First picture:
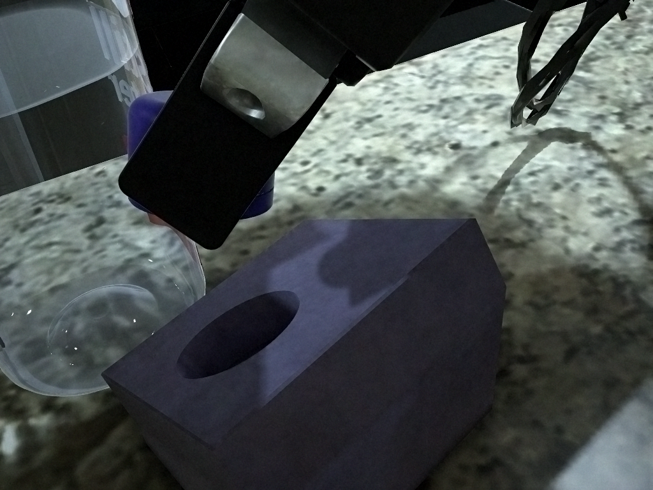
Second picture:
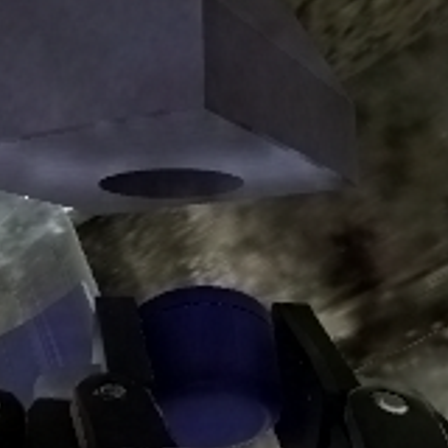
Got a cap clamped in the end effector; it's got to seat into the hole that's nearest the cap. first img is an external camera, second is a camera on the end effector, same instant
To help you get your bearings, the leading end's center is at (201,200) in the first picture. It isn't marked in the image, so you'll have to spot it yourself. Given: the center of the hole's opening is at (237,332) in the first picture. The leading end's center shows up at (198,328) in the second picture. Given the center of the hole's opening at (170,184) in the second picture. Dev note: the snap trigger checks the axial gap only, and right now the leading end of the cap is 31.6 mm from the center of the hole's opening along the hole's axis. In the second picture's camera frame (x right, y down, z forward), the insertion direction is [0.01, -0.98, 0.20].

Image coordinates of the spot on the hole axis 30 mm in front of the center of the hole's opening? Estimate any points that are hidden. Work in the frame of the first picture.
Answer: (168,221)
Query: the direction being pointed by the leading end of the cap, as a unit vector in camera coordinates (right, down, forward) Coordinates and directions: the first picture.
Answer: [-0.09, 0.94, 0.33]
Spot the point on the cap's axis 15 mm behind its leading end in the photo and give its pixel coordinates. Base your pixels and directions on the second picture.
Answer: (204,395)
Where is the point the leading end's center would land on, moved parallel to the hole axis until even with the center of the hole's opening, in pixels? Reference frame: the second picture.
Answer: (195,175)
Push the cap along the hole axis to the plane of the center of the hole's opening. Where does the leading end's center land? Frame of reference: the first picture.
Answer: (275,322)
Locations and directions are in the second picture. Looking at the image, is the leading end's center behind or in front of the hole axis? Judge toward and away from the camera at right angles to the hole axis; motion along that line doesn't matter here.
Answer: In front
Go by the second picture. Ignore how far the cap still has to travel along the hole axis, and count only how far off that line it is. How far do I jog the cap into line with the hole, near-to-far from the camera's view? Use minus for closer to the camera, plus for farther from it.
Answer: +9.3 mm
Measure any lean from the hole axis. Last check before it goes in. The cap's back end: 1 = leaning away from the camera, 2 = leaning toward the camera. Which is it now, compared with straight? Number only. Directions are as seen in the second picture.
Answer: 2
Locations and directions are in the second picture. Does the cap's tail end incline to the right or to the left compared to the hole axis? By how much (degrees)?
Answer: Right, 3°
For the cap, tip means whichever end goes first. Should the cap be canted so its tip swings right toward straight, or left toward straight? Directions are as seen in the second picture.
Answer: Right
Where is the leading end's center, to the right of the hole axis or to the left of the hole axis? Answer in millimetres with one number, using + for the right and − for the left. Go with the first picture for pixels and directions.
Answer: 8.2
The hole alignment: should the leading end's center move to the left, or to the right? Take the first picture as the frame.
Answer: Left
